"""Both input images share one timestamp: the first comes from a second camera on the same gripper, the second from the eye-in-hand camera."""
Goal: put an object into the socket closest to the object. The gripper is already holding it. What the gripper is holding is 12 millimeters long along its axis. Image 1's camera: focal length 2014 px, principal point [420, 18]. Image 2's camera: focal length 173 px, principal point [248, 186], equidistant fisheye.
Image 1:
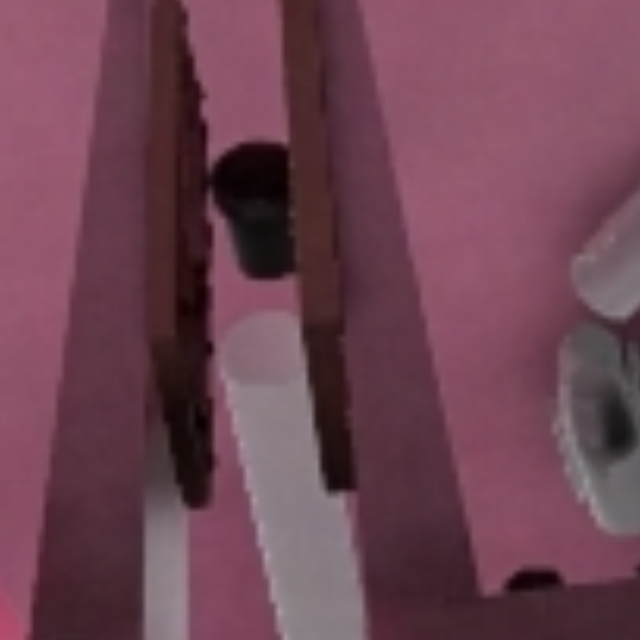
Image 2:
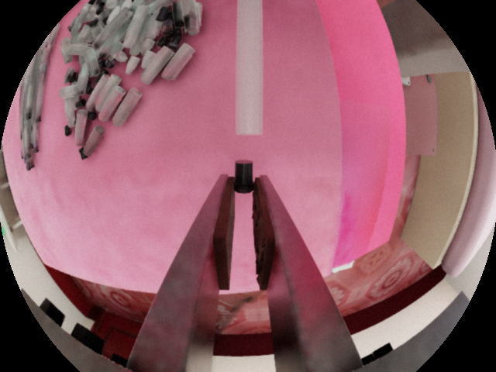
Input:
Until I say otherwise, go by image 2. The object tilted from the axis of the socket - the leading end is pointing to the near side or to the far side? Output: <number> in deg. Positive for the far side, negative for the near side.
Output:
0

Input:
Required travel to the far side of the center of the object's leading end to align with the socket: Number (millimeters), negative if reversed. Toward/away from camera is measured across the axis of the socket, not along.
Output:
-2.4
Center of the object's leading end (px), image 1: [270, 254]
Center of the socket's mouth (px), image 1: [267, 349]
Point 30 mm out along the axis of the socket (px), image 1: [223, 130]
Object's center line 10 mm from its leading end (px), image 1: [257, 181]
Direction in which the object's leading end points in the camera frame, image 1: [0.07, 0.75, 0.66]
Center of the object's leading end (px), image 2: [243, 161]
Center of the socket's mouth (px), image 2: [249, 134]
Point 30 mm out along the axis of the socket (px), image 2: [248, 208]
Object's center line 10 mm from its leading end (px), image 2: [243, 185]
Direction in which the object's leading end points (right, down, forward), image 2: [0.01, -0.93, -0.36]
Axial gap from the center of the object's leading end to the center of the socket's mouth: 10.8 mm
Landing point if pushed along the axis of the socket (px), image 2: [243, 133]
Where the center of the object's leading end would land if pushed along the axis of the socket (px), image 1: [285, 327]
